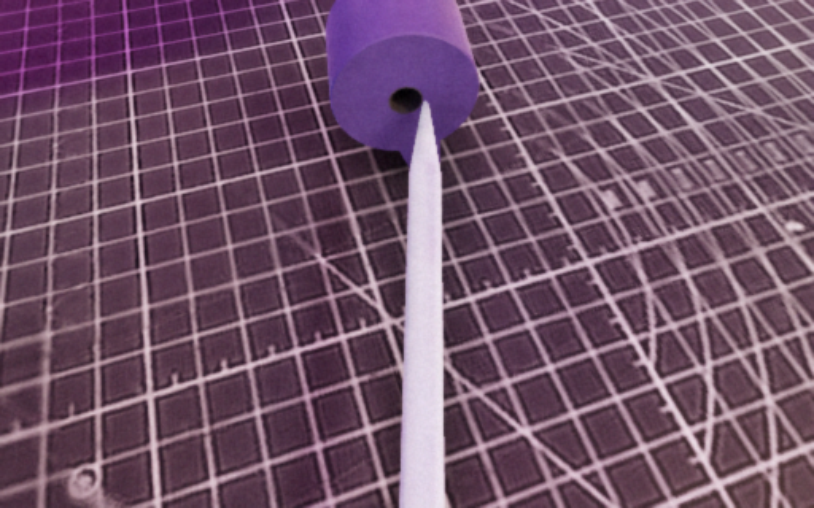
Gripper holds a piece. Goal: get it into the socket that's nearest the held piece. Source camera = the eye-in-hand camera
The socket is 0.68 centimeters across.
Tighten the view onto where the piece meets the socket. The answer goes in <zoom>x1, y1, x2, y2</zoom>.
<zoom>330, 30, 490, 190</zoom>
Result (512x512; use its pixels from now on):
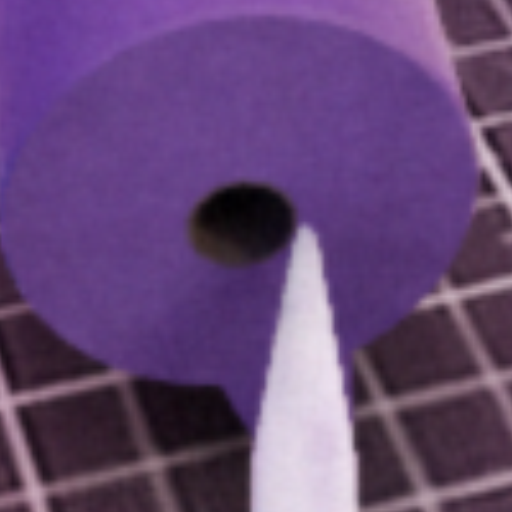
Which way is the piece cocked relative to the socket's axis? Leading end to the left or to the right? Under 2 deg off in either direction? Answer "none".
right
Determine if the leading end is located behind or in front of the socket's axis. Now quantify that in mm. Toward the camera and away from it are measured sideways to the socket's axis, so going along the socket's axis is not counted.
behind, 0.9 mm
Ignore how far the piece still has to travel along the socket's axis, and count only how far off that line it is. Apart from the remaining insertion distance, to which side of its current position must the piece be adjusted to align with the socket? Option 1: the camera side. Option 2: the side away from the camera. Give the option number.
1
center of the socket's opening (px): (242, 225)
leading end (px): (305, 230)
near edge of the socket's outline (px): (233, 185)
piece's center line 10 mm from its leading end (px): (304, 349)
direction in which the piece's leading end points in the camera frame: [0.02, -0.90, 0.44]
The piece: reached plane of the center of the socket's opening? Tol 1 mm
yes
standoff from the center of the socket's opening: 0.8 mm
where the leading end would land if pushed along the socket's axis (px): (303, 222)
